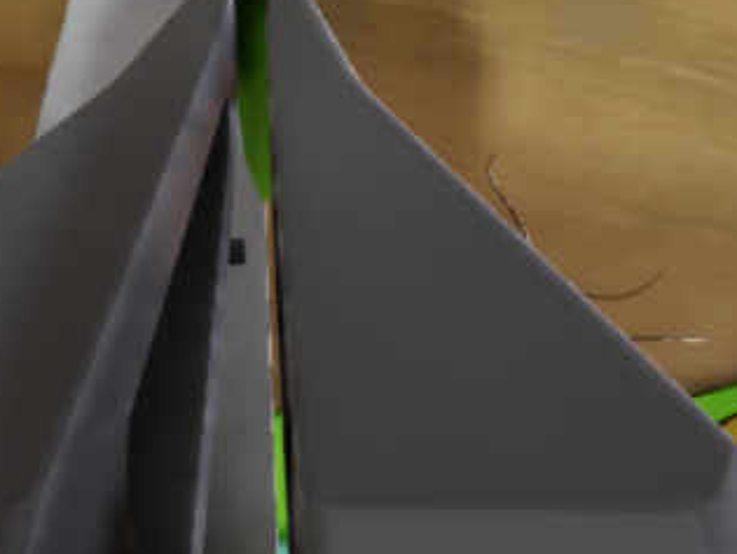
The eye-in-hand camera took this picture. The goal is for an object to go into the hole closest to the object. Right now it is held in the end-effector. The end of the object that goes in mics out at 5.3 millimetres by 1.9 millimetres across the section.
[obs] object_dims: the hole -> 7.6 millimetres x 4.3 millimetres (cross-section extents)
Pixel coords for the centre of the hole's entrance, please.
[217, 252]

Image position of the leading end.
[268, 193]

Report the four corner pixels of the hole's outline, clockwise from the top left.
[191, 239], [244, 238], [244, 264], [190, 266]

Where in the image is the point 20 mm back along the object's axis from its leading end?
[255, 79]

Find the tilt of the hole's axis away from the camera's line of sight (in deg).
39°

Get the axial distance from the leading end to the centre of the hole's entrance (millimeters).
12.4 mm

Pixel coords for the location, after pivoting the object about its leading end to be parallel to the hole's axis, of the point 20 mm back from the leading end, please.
[269, 76]

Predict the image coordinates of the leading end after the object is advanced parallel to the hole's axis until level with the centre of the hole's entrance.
[268, 258]

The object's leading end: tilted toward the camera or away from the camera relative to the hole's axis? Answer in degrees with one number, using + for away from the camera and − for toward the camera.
1

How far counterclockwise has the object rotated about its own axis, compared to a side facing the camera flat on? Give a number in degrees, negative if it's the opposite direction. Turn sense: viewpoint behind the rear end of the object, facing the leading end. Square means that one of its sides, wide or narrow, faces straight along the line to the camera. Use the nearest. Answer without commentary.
-5

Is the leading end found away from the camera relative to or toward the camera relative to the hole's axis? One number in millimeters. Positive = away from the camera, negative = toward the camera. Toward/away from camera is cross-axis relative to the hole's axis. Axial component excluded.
-1.2

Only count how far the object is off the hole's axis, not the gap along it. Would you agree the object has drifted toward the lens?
Yes

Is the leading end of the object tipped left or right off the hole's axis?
Right

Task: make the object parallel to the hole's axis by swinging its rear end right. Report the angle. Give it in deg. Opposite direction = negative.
5
